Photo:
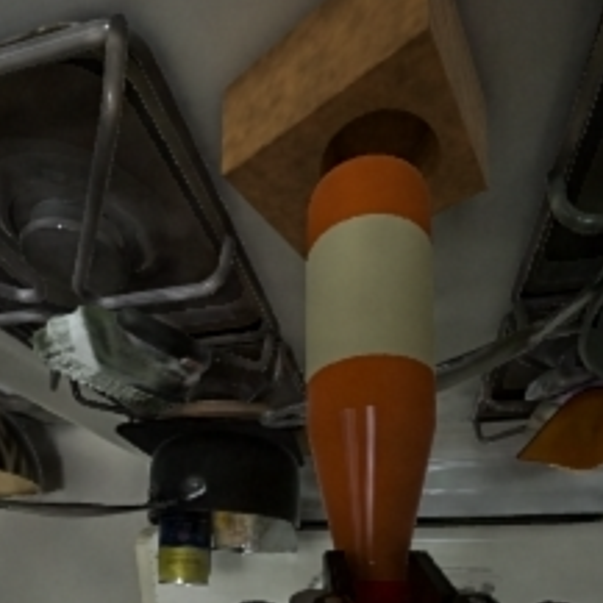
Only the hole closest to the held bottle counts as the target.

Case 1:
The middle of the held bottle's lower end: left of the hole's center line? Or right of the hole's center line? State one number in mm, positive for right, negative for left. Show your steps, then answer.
Leading end at (367, 206), hole at (379, 171)
Gap along the axis ≈ 23.7 mm
Pushed straight in, it lands at (367, 151)
Its miss has a component of 11.3 px left
Scale that way ≈ 2.49 px/mm
Offset = 11.3 / 2.49 = 4.5 mm
=> -4.5

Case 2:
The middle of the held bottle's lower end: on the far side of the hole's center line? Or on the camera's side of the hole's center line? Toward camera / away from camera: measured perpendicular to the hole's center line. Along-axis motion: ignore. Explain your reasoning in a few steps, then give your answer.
Leading end at (367, 206), hole at (379, 171)
Gap along the axis ≈ 23.7 mm
Pushed straight in, it lands at (367, 151)
Its miss has a component of 21.1 px towards the camera
Scale that way ≈ 2.27 px/mm
Offset = 21.1 / 2.27 = 9.3 mm
=> camera's side
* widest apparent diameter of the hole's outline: 126 px
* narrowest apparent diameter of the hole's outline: 105 px
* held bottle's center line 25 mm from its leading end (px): (368, 265)
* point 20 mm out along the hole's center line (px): (379, 216)
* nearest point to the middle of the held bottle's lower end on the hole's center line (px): (379, 224)
